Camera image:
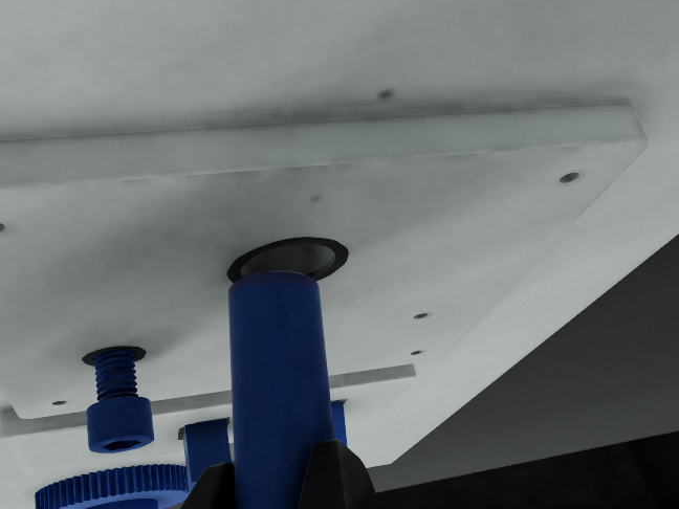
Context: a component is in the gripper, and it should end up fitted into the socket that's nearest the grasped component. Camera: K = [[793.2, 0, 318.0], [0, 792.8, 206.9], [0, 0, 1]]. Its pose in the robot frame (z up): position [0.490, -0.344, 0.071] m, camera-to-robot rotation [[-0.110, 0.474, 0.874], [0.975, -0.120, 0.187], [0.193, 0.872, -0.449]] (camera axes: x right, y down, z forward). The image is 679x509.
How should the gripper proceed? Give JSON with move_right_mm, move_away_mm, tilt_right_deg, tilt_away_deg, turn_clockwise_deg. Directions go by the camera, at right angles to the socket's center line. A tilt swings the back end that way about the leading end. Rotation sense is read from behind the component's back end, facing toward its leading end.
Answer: {"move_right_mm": 3.3, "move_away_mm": 0.3, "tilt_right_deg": 6, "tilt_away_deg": 4, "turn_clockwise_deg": 0}
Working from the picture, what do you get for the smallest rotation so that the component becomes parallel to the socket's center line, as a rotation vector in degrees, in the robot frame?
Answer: [-7, 3, 0]
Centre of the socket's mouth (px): (288, 265)
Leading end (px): (273, 289)
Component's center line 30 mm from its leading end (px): (283, 463)
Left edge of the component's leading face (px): (228, 293)
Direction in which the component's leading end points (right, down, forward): [-0.08, -0.86, 0.51]
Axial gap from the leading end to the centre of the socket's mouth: 4.0 mm
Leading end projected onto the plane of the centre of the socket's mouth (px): (269, 268)
